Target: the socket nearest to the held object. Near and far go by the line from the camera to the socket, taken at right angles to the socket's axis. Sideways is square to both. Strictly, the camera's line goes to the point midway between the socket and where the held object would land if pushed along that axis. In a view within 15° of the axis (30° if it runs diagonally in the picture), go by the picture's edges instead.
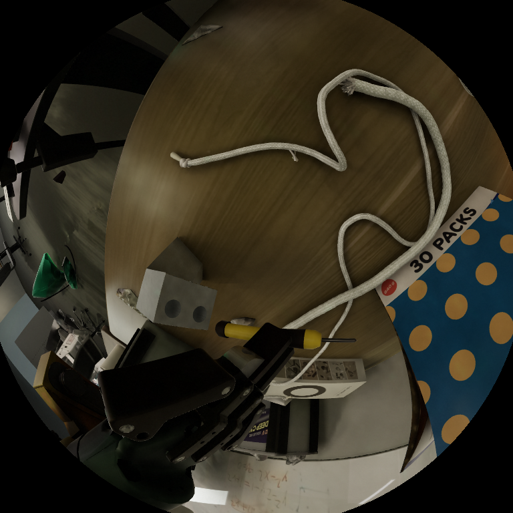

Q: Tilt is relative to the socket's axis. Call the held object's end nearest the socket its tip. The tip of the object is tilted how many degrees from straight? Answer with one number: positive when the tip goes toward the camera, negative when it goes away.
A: +11°
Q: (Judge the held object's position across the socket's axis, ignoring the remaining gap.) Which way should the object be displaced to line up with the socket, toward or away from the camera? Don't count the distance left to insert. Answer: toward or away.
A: toward
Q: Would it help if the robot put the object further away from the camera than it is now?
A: No
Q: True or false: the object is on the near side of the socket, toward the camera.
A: False
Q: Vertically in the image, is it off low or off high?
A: Low
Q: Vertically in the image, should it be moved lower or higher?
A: Higher
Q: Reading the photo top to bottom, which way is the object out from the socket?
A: Toward the bottom
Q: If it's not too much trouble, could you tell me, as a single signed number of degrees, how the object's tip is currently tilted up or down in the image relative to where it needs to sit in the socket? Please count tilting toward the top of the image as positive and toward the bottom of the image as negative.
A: -10°
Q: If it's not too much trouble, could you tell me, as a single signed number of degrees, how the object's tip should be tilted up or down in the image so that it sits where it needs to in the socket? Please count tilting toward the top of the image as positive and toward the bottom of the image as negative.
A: +10°
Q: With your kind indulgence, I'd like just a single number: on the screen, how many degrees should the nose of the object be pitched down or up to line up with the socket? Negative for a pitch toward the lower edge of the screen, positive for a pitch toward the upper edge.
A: +10°
